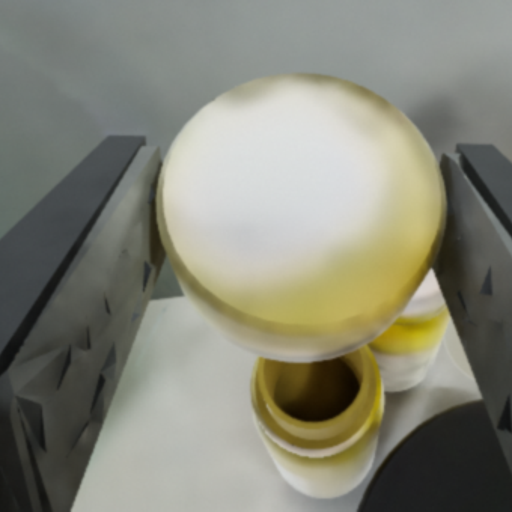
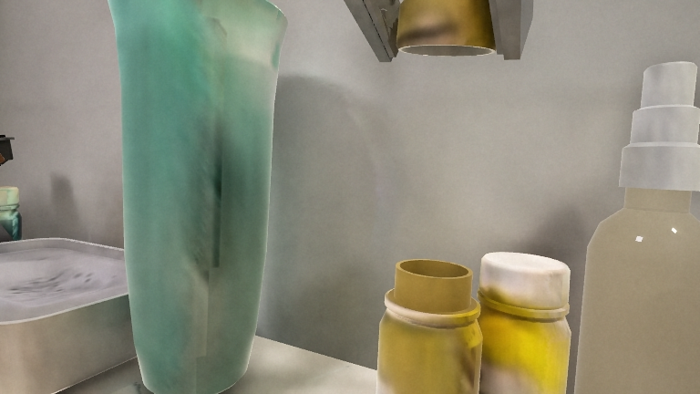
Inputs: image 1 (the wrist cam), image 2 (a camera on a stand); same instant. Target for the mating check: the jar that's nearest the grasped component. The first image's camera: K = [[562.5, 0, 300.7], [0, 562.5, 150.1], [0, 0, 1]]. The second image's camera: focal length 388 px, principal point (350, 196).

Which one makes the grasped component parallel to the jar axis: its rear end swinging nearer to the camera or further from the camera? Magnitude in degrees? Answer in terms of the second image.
further, 10°
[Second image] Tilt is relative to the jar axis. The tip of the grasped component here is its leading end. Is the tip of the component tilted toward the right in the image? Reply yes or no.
no
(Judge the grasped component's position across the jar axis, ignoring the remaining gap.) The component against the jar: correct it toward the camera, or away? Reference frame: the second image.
away
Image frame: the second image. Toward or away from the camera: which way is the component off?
Toward the camera
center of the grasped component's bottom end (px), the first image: (298, 233)
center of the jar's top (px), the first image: (313, 368)
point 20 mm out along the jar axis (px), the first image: (308, 337)
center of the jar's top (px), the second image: (433, 268)
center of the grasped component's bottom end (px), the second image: (445, 51)
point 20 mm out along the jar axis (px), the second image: (437, 210)
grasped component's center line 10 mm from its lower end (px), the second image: (448, 17)
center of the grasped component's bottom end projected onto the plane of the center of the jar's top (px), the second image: (431, 271)
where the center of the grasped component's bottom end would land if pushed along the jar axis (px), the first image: (319, 392)
